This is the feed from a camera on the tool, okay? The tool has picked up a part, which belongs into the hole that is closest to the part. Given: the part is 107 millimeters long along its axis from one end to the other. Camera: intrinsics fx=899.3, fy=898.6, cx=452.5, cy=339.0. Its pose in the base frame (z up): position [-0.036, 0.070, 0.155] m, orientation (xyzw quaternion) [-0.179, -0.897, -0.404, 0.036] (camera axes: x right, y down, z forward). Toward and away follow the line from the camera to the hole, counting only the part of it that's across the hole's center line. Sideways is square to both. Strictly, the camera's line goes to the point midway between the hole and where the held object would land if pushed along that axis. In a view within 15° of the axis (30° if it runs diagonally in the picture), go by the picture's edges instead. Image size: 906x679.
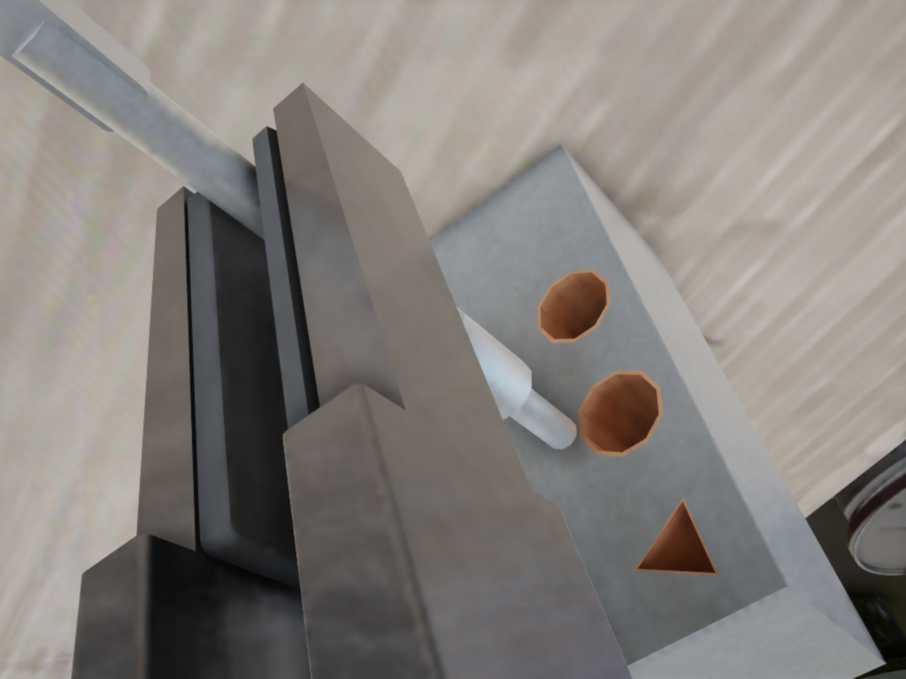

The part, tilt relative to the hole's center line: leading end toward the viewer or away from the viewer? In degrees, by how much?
Toward, 0.5 deg

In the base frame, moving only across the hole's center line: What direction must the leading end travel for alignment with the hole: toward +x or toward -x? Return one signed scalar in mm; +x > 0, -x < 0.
-7

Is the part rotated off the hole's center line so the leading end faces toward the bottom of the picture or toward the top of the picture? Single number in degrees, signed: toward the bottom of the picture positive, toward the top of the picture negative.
0.4

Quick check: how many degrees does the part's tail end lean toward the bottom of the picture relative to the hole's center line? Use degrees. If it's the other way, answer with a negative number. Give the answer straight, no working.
-0.4

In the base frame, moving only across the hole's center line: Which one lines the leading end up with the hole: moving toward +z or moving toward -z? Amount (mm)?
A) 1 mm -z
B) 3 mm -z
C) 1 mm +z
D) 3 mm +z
B

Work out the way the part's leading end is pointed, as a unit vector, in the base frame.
[-0.34, 0.94, 0.01]

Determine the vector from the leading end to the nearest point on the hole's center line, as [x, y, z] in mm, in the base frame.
[-6.6, -2.4, -3.0]
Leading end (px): (562, 434)
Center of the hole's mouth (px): (619, 412)
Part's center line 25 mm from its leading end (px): (459, 355)
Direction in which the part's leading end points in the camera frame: [0.59, 0.46, 0.66]
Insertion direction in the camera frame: [0.59, 0.45, 0.66]
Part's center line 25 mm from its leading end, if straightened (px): (459, 357)
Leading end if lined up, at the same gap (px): (596, 393)
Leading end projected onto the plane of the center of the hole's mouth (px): (586, 451)
